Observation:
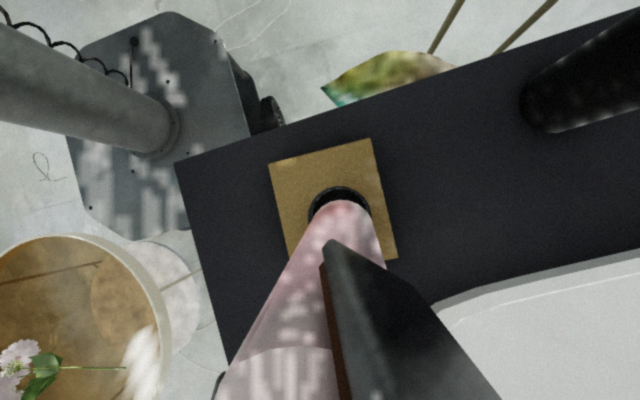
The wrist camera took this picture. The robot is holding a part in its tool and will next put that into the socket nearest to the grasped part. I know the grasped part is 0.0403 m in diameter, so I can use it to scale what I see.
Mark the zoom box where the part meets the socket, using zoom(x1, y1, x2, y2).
zoom(200, 70, 530, 400)
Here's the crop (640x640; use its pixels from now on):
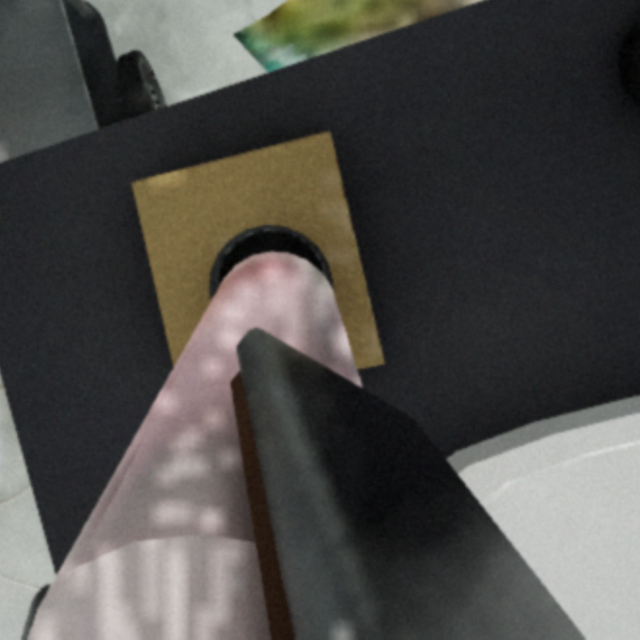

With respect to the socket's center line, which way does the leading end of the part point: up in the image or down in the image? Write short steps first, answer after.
Leading end at (275, 310)
50 mm back along its center line: (266, 382)
If it were straight, that would be at (270, 342)
The difference has a component of 41.3 px down in the image
At about 4.4 px/mm, that's 41.3 / 4.4 = 9.4 mm
Its rear end leans asin(9.4 / 50) = 11° that way, so its leading end points up in the image
Answer: up

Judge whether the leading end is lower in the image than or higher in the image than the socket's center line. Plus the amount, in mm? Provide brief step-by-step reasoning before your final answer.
Leading end at (275, 310), socket at (269, 286)
Gap along the axis ≈ 9.5 mm
Pushed straight in, it lands at (275, 306)
Its miss has a component of 19.6 px down in the image
Scale that way ≈ 2.77 px/mm
Offset = 19.6 / 2.77 = 7.1 mm
Answer: 7.1 mm lower
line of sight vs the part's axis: 19 deg
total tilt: 11 deg
